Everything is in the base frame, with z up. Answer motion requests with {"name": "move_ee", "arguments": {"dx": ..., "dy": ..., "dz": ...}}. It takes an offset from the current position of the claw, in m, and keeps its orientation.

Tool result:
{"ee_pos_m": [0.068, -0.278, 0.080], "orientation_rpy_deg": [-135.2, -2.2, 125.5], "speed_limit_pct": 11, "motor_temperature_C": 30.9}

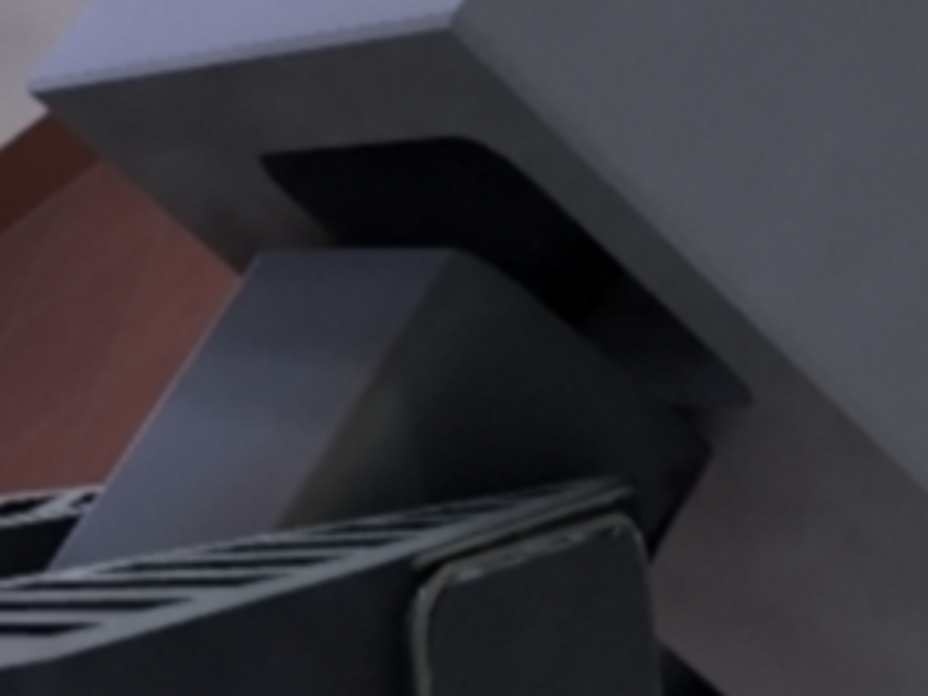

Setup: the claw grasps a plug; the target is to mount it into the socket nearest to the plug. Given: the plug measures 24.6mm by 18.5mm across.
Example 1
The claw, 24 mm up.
{"name": "move_ee", "arguments": {"dx": 0.000, "dy": 0.000, "dz": 0.024}}
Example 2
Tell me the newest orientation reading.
[-135.2, -2.2, 125.5]
